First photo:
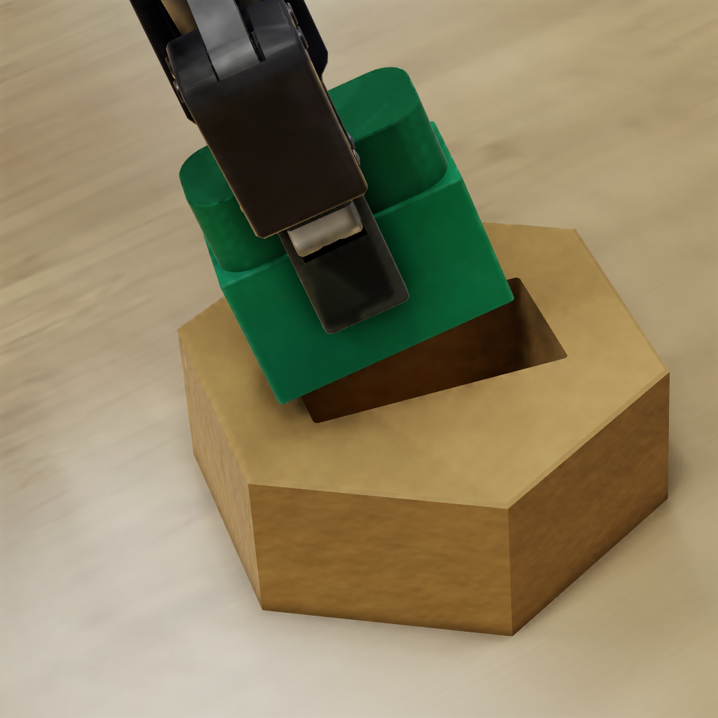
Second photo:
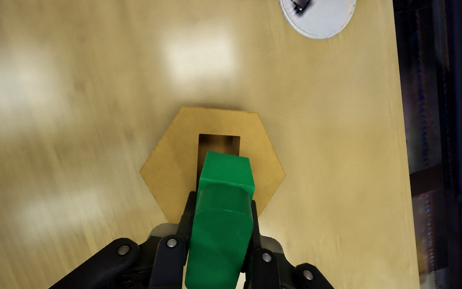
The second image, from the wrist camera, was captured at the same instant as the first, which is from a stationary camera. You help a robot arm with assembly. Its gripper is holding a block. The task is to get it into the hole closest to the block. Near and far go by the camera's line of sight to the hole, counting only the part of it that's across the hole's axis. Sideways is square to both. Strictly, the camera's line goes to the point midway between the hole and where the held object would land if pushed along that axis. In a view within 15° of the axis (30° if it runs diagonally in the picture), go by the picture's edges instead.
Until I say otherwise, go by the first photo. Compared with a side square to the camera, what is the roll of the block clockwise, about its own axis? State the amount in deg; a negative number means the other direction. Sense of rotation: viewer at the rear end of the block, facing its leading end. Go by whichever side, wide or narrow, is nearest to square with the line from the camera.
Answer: 1
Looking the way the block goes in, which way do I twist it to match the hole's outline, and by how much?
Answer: Counterclockwise, 5°
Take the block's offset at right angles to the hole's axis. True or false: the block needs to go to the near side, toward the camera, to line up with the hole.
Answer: False
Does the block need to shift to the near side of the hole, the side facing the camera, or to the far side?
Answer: far
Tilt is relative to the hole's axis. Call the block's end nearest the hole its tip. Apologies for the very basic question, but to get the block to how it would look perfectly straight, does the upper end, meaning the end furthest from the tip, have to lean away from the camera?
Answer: No
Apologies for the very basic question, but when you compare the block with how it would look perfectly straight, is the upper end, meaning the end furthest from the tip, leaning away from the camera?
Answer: Yes
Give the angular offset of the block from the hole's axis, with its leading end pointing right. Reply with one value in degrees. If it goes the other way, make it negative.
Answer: 18
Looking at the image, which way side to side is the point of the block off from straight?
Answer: Right
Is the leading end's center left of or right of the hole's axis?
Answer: Left
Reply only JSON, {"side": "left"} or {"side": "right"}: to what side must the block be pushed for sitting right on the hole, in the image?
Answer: {"side": "right"}
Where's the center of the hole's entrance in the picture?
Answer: [419, 348]
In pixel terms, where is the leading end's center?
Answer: [384, 321]
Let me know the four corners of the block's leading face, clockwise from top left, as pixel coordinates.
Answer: [257, 340], [484, 238], [515, 300], [279, 406]
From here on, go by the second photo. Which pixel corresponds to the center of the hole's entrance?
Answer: [217, 173]
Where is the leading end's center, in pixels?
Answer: [221, 190]
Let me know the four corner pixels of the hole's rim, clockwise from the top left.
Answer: [198, 133], [240, 136], [234, 211], [194, 211]
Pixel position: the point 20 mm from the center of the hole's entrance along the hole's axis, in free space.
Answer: [220, 180]
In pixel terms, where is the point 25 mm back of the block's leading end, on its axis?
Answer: [219, 212]
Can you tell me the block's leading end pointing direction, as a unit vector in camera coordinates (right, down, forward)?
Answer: [0.00, -0.36, 0.93]
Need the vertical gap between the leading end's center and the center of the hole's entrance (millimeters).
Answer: 13.5
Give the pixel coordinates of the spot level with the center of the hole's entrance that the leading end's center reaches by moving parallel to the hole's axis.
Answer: [219, 184]
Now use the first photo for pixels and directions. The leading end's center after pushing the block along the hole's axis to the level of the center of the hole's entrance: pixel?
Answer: [386, 362]
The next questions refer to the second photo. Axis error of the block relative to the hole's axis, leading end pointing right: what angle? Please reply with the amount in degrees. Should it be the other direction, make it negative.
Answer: 14
